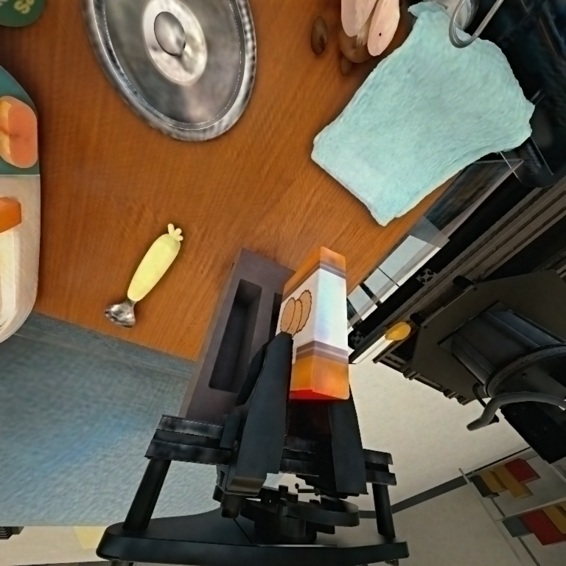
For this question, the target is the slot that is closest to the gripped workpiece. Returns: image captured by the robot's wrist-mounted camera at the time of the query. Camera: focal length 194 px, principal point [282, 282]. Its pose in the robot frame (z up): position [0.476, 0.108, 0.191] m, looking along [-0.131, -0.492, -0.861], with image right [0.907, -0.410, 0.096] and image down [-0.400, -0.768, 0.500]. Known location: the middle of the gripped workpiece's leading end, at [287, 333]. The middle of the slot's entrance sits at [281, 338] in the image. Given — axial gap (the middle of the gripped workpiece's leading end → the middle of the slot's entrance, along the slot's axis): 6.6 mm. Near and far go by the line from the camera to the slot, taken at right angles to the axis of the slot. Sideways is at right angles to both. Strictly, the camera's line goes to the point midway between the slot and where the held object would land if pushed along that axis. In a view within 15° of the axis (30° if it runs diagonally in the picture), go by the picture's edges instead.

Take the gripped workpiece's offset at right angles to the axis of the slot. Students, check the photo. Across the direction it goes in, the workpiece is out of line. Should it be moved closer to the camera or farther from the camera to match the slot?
Closer

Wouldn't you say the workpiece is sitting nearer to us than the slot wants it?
No

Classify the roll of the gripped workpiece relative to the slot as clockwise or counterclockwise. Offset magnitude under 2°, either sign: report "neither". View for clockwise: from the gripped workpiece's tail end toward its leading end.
neither

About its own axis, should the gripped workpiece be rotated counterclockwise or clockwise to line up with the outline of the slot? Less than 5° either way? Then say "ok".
ok
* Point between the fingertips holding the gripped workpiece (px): [299, 349]
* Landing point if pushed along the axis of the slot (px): [282, 337]
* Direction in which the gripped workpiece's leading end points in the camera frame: [-0.41, 0.46, 0.78]

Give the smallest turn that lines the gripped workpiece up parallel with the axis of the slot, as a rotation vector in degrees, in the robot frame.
[-4, 8, -3]
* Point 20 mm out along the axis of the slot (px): [297, 326]

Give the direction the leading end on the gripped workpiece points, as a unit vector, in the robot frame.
[-0.66, -0.57, -0.48]

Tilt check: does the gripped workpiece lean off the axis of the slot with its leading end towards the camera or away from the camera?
Away
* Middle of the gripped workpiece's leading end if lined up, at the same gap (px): [285, 334]

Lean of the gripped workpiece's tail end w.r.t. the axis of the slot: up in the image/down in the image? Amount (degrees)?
Down, 3.3°
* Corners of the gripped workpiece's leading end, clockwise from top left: [284, 284], [304, 291], [292, 399], [264, 393]
